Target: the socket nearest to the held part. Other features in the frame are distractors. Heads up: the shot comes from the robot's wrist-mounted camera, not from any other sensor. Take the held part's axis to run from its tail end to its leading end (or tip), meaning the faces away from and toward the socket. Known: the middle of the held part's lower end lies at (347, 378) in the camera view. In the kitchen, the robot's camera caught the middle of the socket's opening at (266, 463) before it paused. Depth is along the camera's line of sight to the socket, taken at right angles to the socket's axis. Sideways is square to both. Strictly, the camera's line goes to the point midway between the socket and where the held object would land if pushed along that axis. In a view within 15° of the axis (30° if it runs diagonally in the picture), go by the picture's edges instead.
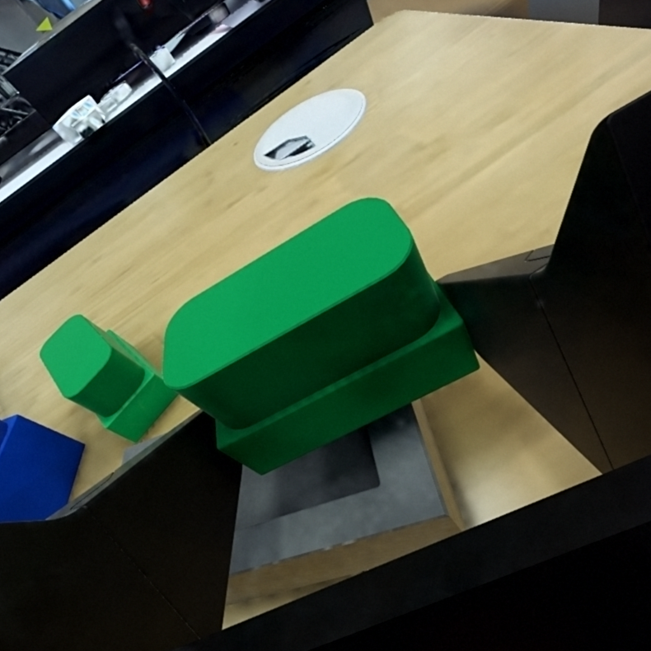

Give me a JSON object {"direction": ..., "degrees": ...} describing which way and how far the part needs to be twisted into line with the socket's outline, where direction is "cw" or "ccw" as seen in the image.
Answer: {"direction": "cw", "degrees": 7}
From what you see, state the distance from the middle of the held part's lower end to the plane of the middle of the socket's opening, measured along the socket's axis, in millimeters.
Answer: 9
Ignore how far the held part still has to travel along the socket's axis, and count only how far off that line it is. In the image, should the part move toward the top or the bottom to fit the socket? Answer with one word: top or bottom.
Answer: bottom
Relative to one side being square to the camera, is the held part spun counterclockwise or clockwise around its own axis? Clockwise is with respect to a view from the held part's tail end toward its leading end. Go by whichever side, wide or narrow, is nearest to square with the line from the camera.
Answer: clockwise
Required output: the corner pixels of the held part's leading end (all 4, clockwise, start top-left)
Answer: (248, 386), (427, 289), (482, 368), (260, 477)
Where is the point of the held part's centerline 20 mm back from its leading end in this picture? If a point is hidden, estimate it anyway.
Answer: (314, 338)
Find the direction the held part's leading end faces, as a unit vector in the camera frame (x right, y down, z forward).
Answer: [0.46, 0.57, 0.68]
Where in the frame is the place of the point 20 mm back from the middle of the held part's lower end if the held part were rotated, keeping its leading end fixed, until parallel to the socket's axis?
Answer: (317, 339)
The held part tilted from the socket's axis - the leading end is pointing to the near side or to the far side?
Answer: near side
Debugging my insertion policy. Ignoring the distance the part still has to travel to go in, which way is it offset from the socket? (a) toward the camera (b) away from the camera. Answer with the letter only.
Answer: a
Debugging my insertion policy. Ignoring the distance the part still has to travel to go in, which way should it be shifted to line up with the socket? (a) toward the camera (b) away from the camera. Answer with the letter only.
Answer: b
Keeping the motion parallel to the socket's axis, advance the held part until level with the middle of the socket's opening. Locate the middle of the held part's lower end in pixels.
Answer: (358, 392)
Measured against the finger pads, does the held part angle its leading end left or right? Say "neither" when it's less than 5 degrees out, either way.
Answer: neither
